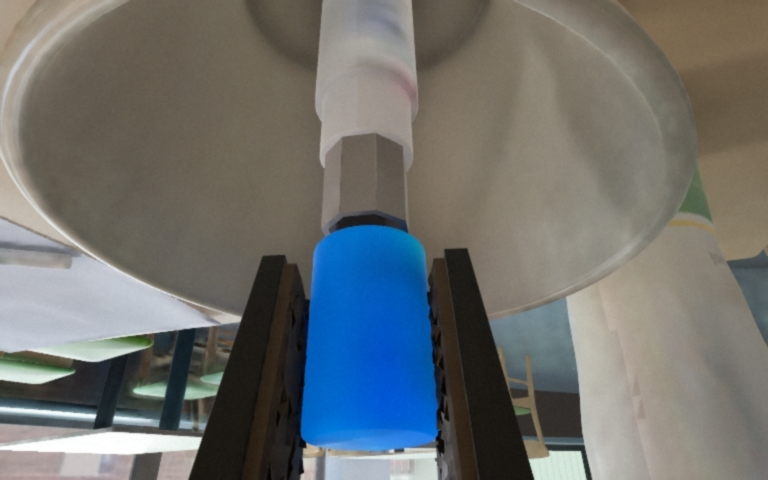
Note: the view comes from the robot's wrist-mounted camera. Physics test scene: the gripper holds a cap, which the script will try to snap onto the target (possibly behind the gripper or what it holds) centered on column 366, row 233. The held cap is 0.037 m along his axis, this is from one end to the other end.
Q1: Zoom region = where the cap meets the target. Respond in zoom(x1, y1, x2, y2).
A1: zoom(160, 100, 540, 480)
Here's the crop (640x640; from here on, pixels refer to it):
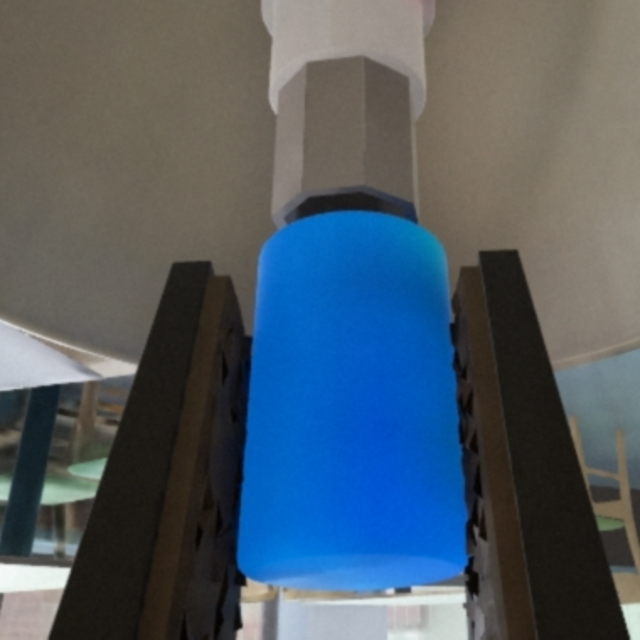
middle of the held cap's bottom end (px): (353, 263)
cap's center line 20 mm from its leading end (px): (353, 412)
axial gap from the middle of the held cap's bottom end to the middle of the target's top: 3.0 mm
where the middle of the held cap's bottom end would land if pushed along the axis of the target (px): (353, 242)
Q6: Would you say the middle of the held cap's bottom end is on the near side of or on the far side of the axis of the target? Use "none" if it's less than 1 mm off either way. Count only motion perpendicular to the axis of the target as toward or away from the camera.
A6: far side
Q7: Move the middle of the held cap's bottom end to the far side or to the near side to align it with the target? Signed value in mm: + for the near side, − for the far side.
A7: +4.9
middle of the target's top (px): (347, 224)
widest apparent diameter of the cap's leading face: 187 px
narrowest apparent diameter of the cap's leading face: 96 px
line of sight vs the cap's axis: 59°
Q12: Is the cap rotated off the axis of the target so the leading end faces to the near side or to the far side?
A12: far side
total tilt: 5°
